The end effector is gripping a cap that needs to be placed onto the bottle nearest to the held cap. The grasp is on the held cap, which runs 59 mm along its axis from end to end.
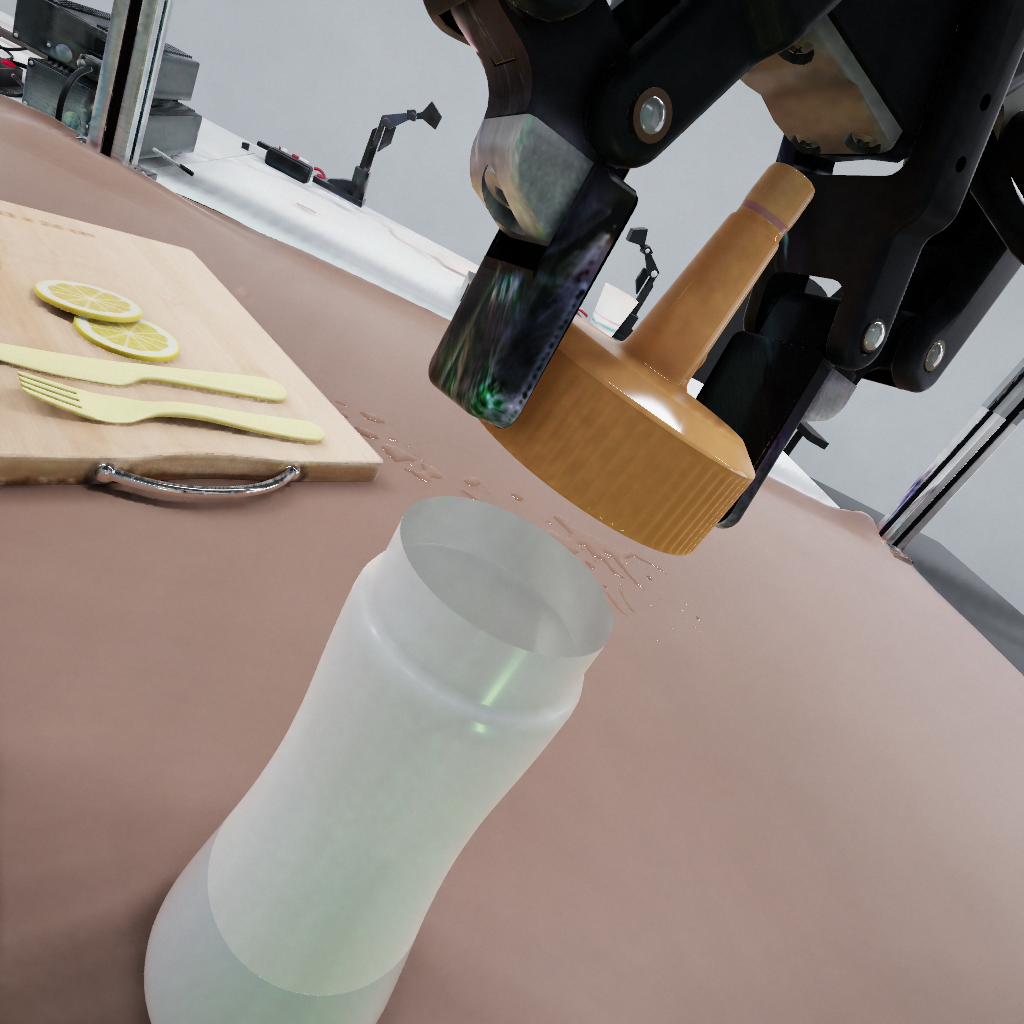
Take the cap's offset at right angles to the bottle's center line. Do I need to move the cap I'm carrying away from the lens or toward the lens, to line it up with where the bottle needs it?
I need to move it toward the lens.
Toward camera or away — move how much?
6 mm toward the camera.
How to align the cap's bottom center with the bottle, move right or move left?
left
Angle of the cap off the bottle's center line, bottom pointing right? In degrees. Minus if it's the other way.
-5
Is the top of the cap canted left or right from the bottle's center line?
right
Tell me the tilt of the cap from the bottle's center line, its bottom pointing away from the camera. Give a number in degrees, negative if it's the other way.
-5
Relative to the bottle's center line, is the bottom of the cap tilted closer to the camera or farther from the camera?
closer
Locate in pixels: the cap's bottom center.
(580, 463)
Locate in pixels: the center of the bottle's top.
(481, 616)
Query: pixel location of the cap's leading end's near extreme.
(562, 496)
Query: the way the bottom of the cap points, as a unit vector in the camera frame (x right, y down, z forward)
[-0.55, 0.76, 0.33]
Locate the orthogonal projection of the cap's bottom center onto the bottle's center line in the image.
(571, 469)
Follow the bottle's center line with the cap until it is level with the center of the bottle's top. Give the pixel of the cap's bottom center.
(492, 605)
